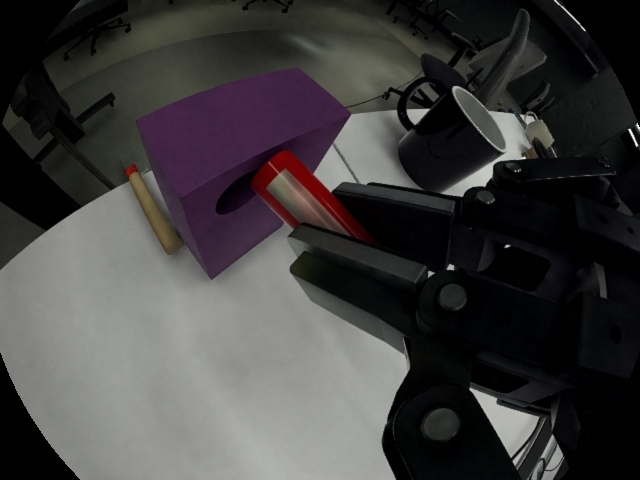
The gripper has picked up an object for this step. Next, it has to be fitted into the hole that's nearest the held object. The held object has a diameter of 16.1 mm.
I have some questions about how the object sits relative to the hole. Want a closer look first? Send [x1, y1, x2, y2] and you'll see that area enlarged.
[150, 70, 340, 260]
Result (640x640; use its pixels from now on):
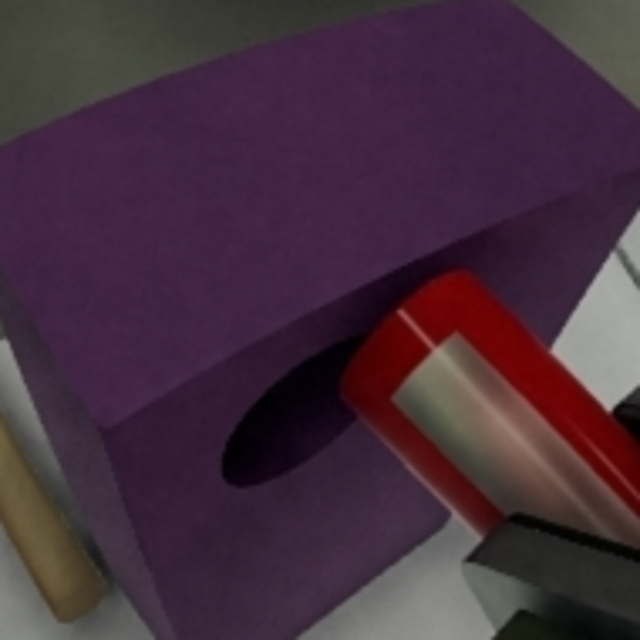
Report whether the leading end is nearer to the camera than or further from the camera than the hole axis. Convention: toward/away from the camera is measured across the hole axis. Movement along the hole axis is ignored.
nearer
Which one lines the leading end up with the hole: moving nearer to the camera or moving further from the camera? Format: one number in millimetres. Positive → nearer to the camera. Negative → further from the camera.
-3.2
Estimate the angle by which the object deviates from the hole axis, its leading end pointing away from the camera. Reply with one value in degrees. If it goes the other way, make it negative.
-6
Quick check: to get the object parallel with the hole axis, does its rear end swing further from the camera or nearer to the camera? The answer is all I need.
nearer
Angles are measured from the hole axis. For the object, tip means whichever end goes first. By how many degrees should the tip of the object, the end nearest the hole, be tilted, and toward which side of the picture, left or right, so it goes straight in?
4° to the right
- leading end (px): (404, 333)
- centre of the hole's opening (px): (311, 413)
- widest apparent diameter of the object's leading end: 179 px
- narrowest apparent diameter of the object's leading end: 48 px
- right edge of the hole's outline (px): (395, 341)
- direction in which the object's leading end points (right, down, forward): [-0.70, -0.71, -0.09]
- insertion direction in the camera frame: [-0.65, -0.76, 0.01]
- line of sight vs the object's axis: 74 degrees
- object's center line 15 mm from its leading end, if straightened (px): (511, 455)
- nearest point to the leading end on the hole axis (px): (319, 423)
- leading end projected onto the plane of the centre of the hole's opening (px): (395, 323)
